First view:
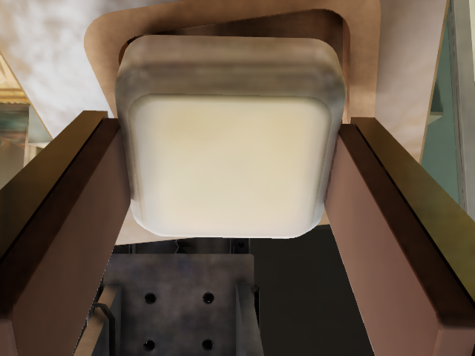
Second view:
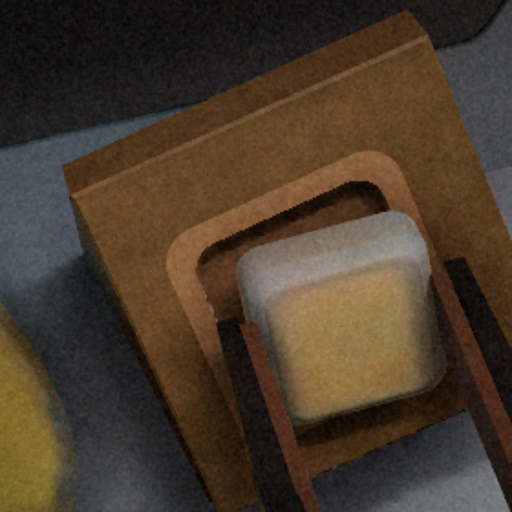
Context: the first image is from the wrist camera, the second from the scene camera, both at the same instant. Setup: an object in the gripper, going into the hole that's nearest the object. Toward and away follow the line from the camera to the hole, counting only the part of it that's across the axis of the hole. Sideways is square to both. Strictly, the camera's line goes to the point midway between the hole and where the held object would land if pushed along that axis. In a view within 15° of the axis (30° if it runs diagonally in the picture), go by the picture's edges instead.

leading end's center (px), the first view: (229, 124)
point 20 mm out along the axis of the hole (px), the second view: (337, 338)

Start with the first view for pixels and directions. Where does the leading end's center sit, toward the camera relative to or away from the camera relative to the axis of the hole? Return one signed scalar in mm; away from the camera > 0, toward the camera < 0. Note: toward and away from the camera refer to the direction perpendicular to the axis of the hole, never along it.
-0.6

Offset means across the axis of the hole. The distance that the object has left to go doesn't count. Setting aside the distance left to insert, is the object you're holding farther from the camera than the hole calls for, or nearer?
Nearer

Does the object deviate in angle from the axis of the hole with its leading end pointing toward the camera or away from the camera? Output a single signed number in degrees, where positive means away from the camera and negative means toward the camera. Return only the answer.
8

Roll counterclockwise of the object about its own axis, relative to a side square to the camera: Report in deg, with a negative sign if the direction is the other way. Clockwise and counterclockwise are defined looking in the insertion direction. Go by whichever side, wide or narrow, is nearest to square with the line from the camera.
0

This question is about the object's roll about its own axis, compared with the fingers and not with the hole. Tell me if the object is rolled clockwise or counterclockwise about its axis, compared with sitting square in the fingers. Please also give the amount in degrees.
0°
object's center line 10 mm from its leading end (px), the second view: (348, 331)
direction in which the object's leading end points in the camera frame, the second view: [-0.13, -0.48, 0.87]
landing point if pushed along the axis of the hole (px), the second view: (332, 299)
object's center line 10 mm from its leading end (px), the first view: (228, 161)
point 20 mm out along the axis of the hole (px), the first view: (246, 200)
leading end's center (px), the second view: (335, 306)
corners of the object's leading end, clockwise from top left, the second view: (229, 249), (410, 202), (438, 360), (263, 406)
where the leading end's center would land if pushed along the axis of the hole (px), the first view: (229, 110)
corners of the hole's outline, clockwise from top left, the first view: (108, 38), (350, 3), (348, 169), (168, 189)
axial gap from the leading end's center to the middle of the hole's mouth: 3.8 mm
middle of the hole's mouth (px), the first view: (243, 112)

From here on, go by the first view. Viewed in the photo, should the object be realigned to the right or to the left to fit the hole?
Right

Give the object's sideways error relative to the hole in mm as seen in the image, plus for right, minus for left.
-2.6 mm
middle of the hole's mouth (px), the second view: (318, 300)

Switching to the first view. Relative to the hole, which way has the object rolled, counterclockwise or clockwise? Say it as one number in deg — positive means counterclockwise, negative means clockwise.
-11

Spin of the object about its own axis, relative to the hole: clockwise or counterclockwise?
clockwise

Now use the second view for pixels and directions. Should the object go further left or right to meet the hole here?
left
